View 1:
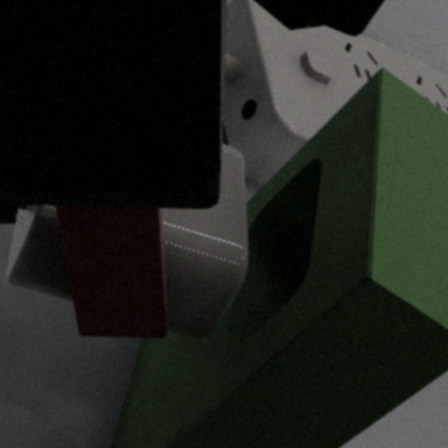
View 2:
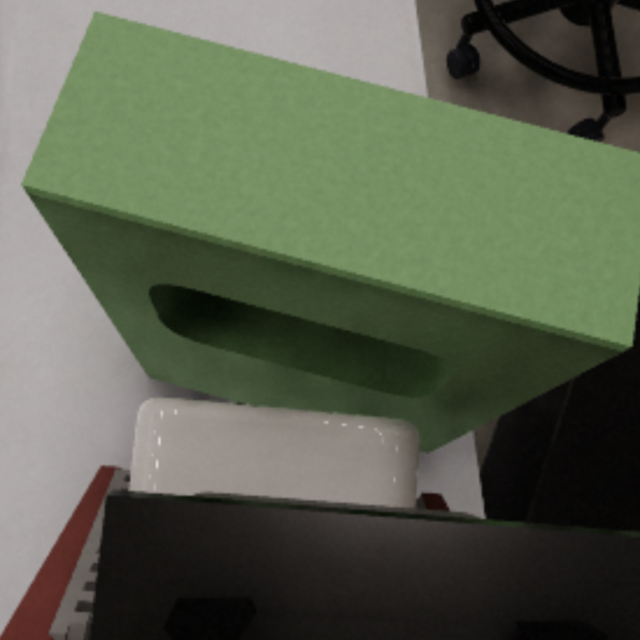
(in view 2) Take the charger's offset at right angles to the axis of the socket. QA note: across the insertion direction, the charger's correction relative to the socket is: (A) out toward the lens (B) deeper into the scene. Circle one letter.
A
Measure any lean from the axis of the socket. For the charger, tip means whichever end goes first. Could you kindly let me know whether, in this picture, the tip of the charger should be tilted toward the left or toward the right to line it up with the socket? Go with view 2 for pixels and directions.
The tip should be tilted toward the right.
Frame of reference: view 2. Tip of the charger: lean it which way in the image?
Right
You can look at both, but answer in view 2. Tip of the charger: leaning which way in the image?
Left
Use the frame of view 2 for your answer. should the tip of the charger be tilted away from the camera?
yes
